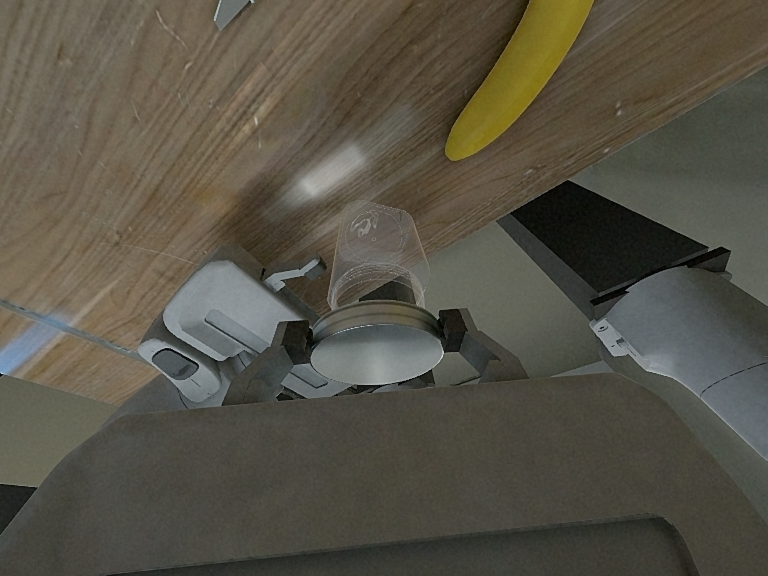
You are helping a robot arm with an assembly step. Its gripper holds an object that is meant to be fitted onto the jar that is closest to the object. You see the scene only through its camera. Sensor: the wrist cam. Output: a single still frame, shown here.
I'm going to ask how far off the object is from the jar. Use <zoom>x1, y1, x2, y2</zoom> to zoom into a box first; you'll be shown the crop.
<zoom>250, 150, 470, 370</zoom>
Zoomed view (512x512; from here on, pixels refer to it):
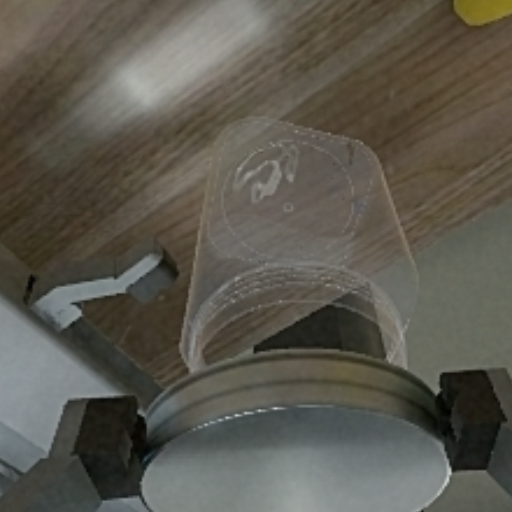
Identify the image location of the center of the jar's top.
(300, 384)
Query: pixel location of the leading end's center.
(294, 440)
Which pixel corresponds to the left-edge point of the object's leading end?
(144, 451)
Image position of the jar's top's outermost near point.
(295, 298)
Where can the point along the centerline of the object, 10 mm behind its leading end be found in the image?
(296, 473)
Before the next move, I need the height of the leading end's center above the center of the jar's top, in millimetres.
37
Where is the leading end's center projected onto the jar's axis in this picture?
(306, 474)
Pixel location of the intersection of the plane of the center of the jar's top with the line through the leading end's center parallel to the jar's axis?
(289, 350)
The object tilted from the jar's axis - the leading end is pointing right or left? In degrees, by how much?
0°
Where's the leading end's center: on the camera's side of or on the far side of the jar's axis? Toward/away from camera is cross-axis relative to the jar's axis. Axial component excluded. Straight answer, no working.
Camera's side
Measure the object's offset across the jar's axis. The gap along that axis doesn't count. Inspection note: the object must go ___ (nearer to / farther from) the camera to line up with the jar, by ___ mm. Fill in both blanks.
Farther from, 16 mm
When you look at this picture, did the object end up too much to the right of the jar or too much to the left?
left
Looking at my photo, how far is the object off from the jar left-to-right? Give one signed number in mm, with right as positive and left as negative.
-3 mm
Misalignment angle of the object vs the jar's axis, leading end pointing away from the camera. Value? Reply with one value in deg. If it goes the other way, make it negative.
-8
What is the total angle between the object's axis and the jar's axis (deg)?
8
